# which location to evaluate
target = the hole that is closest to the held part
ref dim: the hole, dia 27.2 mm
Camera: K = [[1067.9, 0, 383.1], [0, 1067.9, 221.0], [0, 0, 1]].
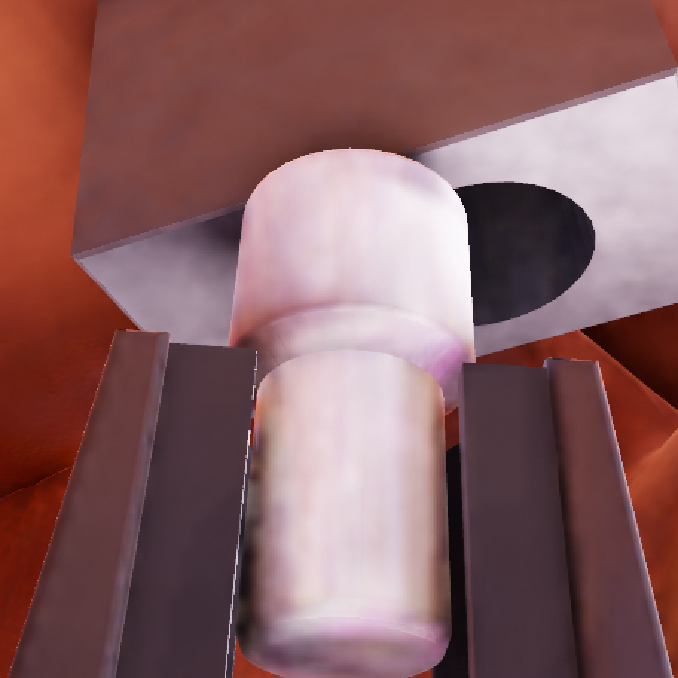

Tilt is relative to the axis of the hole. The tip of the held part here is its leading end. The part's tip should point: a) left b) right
a
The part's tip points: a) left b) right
b
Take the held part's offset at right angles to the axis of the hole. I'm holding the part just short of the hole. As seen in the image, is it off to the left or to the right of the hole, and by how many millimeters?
To the left, 13.4 mm
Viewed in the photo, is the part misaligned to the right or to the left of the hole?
Left
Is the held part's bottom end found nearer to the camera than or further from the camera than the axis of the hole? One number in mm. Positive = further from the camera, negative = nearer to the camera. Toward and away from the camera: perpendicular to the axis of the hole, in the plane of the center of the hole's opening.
-13.0
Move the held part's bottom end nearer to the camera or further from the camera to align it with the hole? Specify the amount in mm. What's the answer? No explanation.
13.0 mm further
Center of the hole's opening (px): (481, 260)
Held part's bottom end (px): (355, 221)
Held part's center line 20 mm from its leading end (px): (351, 380)
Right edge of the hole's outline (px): (595, 241)
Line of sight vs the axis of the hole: 53 degrees
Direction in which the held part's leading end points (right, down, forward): [0.01, -0.77, 0.64]
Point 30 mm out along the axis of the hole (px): (530, 492)
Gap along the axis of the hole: 1.9 mm
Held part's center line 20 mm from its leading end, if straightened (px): (373, 377)
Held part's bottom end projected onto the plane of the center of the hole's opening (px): (354, 208)
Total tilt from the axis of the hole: 6 degrees
